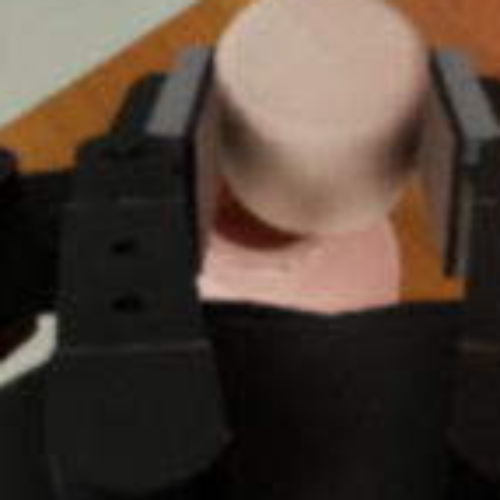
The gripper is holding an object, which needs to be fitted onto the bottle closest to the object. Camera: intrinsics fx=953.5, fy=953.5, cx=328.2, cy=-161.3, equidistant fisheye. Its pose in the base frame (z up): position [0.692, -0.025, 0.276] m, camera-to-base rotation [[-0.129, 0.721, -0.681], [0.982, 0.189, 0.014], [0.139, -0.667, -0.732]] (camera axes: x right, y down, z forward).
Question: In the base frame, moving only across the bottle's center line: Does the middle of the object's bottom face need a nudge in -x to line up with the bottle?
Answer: no
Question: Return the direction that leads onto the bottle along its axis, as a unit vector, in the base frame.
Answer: [0.00, 0.00, -1.00]
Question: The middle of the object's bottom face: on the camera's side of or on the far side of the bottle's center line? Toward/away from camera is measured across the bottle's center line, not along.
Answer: far side
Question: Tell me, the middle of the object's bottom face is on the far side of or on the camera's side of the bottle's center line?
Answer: far side
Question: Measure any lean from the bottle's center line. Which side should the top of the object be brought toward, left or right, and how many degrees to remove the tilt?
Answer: Right, 9°
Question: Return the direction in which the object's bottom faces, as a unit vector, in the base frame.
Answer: [0.15, 0.13, -0.98]
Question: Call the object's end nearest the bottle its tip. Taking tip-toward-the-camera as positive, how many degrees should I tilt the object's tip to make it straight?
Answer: -8 degrees
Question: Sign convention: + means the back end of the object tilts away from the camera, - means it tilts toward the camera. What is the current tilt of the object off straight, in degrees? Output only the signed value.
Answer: +8
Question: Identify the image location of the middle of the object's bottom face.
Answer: [319, 152]
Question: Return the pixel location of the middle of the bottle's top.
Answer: [263, 182]
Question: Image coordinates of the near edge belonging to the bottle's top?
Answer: [241, 256]
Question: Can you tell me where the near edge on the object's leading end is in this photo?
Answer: [295, 233]
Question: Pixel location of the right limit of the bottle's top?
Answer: [343, 204]
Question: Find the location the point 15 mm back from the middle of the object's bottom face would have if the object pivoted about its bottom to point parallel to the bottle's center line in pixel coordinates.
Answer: [331, 115]
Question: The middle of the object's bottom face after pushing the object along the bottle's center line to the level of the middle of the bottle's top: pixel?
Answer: [312, 174]
